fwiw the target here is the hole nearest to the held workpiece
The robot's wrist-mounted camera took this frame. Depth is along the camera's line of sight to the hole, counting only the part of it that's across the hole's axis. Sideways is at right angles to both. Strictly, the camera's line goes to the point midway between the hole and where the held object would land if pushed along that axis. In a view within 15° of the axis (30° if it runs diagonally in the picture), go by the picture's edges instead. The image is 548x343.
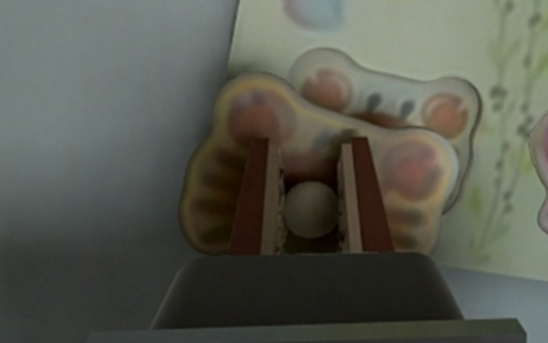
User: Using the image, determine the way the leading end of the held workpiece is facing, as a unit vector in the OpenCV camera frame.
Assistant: [-0.06, -0.24, 0.97]

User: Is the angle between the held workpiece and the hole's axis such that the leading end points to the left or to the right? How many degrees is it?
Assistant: 3.5° right

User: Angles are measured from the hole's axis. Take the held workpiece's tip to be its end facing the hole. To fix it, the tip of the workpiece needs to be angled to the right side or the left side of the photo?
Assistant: It needs to be angled to the left side.

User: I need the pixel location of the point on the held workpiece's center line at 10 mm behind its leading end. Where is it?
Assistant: [320, 203]

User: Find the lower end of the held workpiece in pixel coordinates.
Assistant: [319, 190]

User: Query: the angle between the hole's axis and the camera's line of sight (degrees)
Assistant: 17.8

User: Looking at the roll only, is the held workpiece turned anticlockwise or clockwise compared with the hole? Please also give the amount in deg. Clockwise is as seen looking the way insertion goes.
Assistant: 5.6° clockwise

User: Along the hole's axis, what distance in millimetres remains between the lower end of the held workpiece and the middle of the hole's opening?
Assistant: 31.0 mm

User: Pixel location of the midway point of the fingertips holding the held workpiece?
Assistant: [310, 183]

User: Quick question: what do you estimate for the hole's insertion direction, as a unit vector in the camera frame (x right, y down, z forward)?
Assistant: [-0.15, -0.27, 0.95]

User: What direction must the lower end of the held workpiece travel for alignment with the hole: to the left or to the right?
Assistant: right

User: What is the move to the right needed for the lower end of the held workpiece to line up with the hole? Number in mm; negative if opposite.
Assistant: 19.1

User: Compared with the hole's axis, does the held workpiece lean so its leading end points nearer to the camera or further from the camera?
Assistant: further

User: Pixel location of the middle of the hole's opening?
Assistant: [377, 140]

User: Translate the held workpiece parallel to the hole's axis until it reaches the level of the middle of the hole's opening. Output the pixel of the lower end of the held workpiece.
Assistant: [307, 155]
